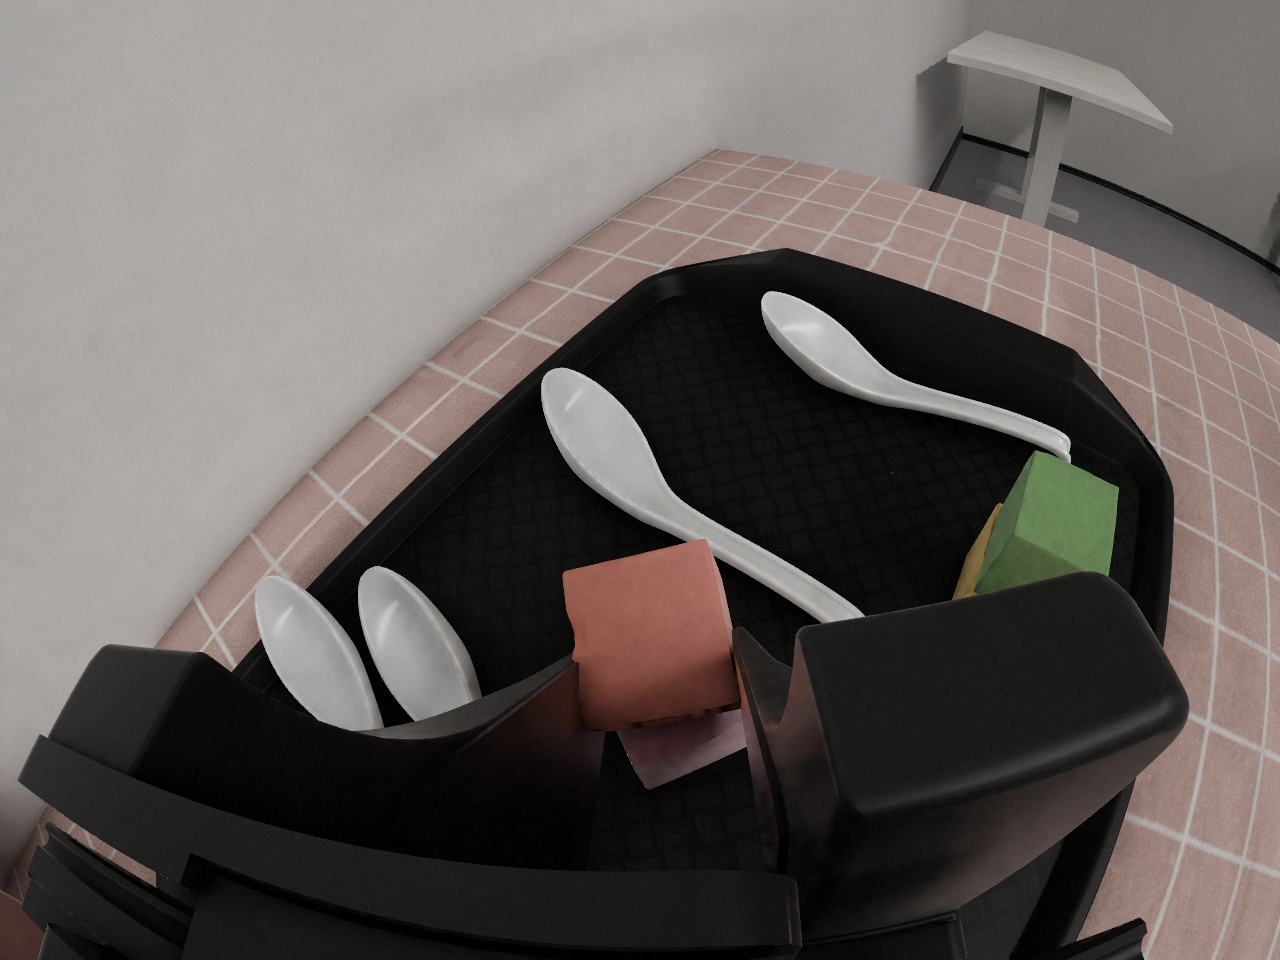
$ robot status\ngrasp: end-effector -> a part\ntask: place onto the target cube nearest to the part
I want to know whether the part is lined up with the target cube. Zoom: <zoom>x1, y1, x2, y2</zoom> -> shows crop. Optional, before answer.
<zoom>470, 480, 820, 830</zoom>
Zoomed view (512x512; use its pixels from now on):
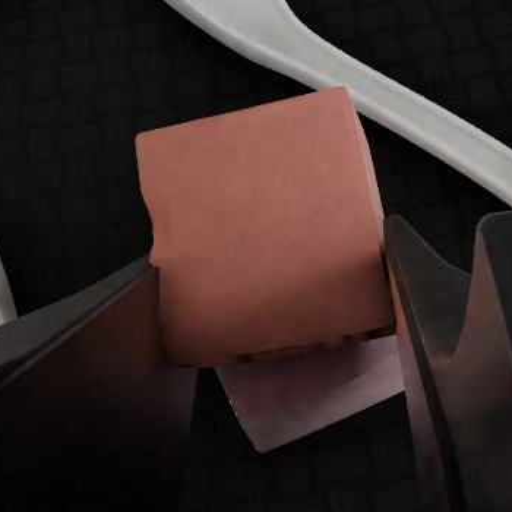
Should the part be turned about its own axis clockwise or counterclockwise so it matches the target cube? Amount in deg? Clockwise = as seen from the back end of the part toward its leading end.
16° counterclockwise
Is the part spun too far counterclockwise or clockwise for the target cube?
Clockwise
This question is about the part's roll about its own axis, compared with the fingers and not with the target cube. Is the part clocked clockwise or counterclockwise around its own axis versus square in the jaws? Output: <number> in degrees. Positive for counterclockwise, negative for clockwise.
6
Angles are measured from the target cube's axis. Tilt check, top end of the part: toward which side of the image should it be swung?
Right
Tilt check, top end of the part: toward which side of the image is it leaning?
Left
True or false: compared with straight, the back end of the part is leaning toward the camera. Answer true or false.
true
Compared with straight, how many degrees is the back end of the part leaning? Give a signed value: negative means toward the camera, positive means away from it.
-12°
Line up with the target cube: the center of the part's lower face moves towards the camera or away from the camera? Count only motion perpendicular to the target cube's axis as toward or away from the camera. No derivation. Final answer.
towards
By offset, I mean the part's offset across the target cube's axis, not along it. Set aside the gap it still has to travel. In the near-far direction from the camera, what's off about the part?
It's too far from the camera.
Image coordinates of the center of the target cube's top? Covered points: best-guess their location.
(290, 310)
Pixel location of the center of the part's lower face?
(295, 252)
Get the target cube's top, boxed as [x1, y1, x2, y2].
[170, 197, 418, 431]
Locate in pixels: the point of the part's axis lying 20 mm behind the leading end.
(271, 237)
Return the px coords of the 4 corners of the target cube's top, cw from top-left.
(170, 269), (336, 197), (418, 349), (238, 431)
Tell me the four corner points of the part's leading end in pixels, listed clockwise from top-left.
(192, 176), (366, 136), (408, 332), (221, 367)
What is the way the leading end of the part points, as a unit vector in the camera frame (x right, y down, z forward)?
[0.24, 0.41, 0.88]
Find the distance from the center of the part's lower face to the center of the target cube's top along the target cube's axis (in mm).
6.7
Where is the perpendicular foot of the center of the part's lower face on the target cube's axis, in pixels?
(286, 299)
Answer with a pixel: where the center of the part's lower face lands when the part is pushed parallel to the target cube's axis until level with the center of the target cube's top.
(298, 265)
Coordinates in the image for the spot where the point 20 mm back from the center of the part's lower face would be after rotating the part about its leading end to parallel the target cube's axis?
(285, 207)
